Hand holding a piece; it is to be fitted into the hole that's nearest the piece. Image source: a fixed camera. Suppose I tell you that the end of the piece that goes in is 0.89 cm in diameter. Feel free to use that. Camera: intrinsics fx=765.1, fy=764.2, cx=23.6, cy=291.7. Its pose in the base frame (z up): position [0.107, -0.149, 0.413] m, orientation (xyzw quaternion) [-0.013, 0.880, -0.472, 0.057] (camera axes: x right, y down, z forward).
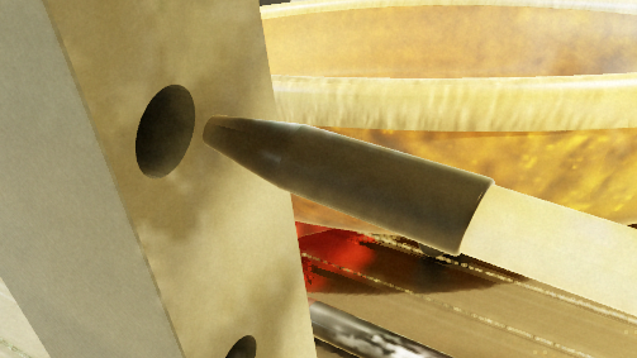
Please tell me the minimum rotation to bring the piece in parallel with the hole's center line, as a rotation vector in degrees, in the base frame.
[4, 5, -5]

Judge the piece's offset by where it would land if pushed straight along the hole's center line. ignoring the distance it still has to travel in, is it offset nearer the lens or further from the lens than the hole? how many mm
further from the lens, 2.0 mm

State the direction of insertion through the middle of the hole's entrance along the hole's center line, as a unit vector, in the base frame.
[0.74, -0.68, 0.00]

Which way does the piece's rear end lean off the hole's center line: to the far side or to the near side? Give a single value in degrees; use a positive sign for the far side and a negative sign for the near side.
7

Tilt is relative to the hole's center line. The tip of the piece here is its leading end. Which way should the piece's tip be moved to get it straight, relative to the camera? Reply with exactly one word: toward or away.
away

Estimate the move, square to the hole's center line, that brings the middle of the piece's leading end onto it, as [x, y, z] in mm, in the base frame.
[1.8, 1.9, -0.8]

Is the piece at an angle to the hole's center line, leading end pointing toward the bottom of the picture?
No

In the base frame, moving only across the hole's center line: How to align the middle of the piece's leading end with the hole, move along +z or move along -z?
-z
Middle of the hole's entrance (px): [166, 132]
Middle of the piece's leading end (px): [209, 128]
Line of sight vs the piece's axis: 65°
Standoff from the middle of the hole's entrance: 5.1 mm
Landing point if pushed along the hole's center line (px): [178, 121]
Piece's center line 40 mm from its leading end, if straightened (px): [541, 214]
